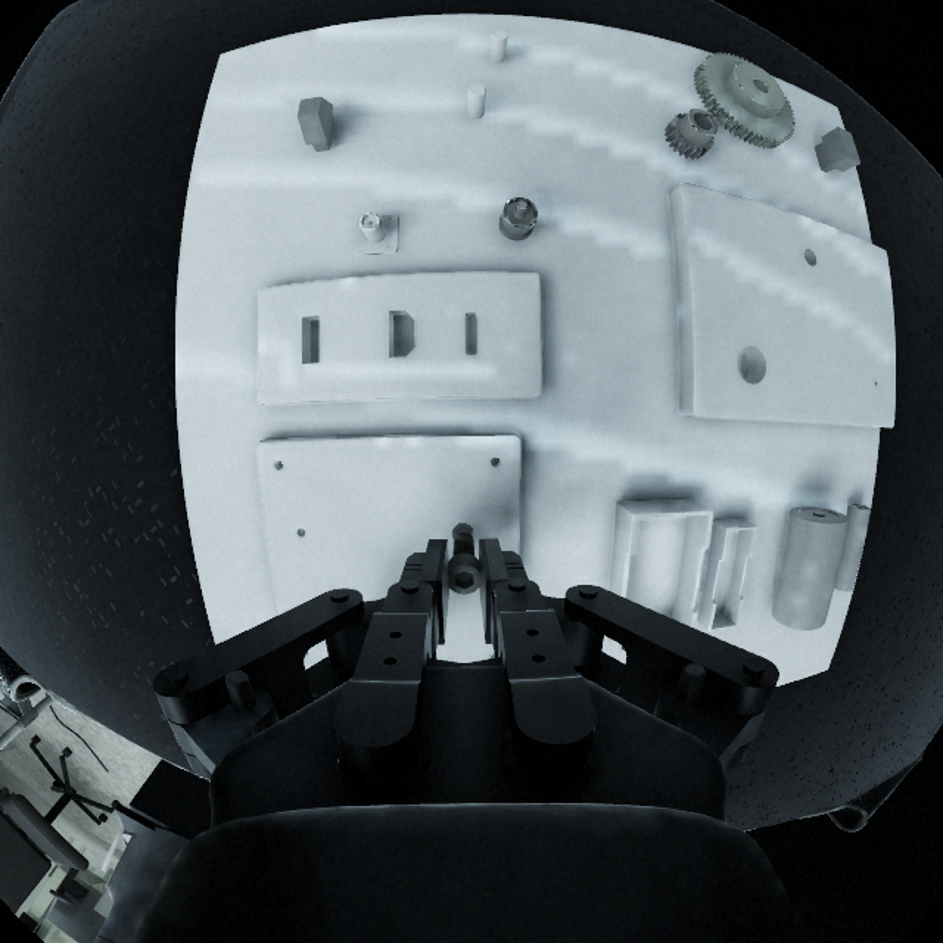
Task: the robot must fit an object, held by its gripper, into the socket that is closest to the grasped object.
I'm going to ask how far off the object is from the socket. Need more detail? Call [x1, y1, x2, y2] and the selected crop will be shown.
[390, 490, 540, 640]
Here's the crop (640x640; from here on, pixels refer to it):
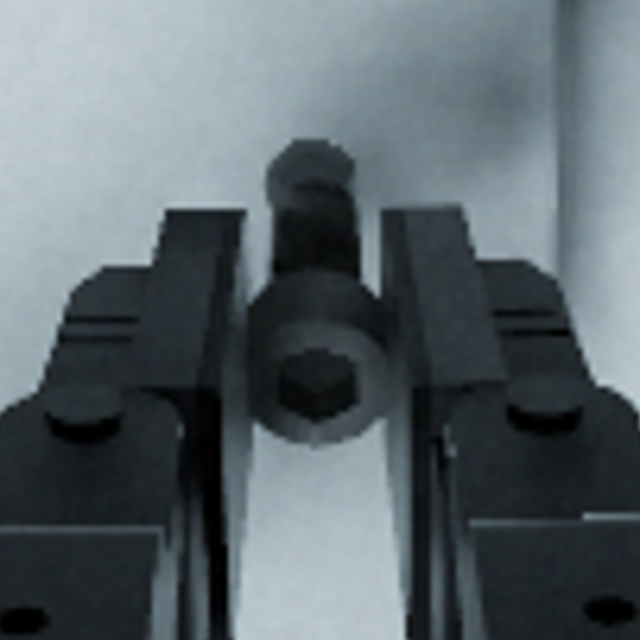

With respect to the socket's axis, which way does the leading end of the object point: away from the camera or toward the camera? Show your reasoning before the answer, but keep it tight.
If it were straight, the object would be seen about 19° from end-on
It's seen about 29° from end-on
Its rear end leans 29 - 19 = 10° away from the camera, so its leading end points toward the camera
Answer: toward

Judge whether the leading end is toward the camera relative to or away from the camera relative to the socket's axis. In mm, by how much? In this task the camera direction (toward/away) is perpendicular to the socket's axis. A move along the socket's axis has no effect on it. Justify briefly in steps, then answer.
Leading end at [315, 215], socket at [312, 184]
Gap along the axis ≈ 3.3 mm
Pushed straight in, it lands at [315, 204]
Its miss has a component of 19.4 px away from the camera
Scale that way ≈ 9.94 px/mm
Offset = 19.4 / 9.94 = 2.0 mm
Answer: 2.0 mm away
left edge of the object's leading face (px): [270, 215]
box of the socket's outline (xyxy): [266, 140, 359, 228]
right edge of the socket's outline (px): [359, 185]
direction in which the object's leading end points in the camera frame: [-0.02, -0.34, 0.94]
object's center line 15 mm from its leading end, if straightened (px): [315, 273]
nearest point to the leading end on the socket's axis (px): [312, 196]
